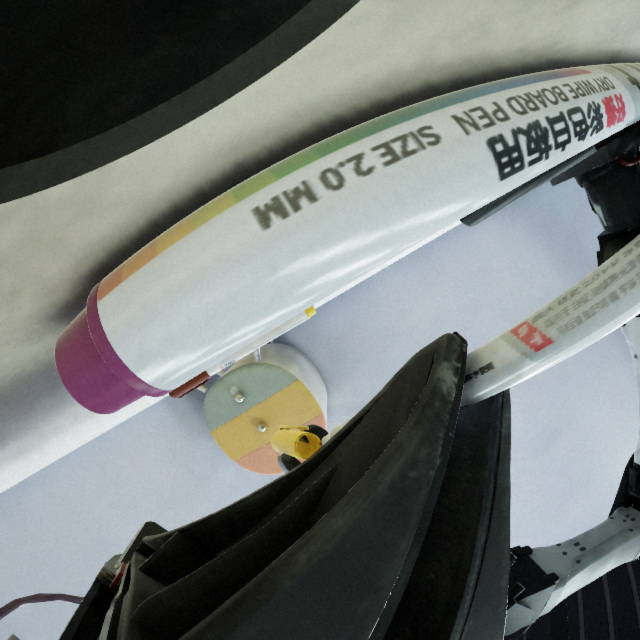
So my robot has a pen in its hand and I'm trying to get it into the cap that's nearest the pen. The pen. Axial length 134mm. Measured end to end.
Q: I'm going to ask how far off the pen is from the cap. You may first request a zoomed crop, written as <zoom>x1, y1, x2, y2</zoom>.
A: <zoom>260, 390, 360, 490</zoom>
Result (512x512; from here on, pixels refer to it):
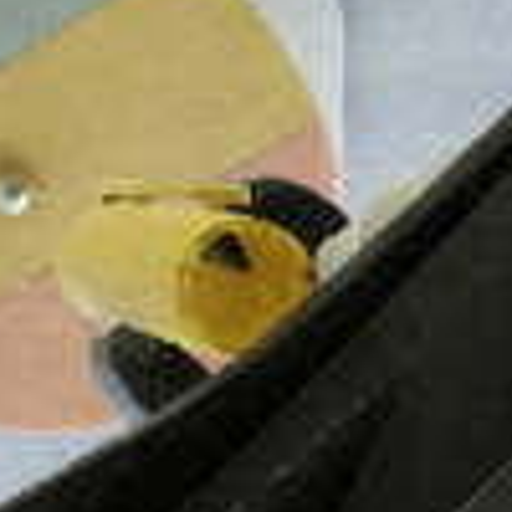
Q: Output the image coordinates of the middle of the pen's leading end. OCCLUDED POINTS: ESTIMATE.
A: (309, 277)
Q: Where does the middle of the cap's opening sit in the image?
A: (247, 288)
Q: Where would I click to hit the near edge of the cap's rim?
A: (187, 278)
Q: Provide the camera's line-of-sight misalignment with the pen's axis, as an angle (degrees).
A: 32
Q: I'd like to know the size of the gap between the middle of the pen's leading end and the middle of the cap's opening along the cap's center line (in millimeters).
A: 6.6
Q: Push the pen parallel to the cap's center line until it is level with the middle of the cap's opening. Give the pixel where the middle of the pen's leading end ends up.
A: (279, 273)
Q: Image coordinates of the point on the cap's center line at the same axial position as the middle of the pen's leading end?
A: (276, 294)
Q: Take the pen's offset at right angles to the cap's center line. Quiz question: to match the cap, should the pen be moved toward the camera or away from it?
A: Toward it
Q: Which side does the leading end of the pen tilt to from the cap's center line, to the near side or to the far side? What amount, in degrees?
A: Unclear from this view: somewhere between 57° to the near side and 1° to the near side. A closer look or another angle would help.
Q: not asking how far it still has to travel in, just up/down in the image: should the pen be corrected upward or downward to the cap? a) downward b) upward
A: a
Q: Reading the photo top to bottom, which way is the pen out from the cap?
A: Toward the top
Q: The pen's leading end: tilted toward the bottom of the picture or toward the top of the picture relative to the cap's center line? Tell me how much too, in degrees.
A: Unclear from this view: somewhere between 18° up and 37° down. A closer look or another angle would help.
